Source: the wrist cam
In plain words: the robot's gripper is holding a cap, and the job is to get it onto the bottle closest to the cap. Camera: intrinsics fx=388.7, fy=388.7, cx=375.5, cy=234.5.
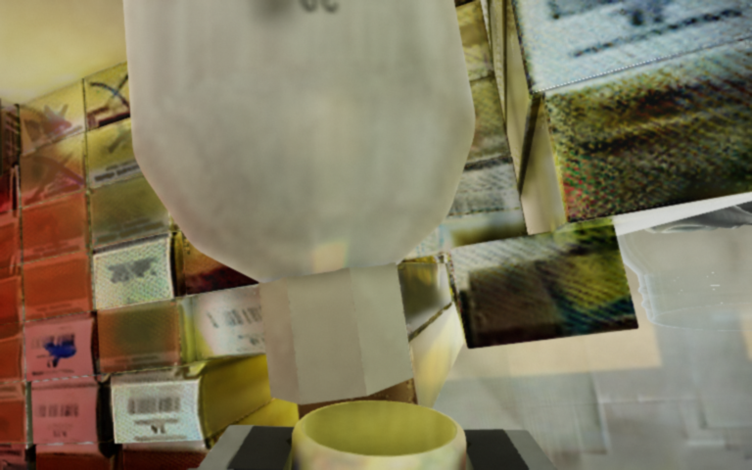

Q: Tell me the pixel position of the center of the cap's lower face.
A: (379, 423)
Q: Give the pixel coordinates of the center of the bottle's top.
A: (345, 379)
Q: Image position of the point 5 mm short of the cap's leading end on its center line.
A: (378, 449)
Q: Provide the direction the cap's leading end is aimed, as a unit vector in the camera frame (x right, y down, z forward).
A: [0.02, -0.99, 0.13]
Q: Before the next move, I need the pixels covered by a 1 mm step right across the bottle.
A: 5.2
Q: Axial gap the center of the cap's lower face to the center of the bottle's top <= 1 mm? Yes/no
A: no
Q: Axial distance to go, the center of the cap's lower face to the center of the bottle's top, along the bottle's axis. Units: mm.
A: 10 mm
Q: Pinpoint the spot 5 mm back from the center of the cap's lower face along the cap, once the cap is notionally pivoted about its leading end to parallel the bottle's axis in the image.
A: (382, 449)
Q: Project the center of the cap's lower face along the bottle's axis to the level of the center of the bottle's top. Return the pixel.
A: (371, 372)
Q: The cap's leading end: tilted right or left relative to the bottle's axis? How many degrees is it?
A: 10 degrees right
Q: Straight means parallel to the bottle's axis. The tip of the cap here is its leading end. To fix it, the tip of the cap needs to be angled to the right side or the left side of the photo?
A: It needs to be angled to the left side.
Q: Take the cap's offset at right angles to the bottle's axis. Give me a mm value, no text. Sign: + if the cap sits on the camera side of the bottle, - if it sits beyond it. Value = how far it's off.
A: -2
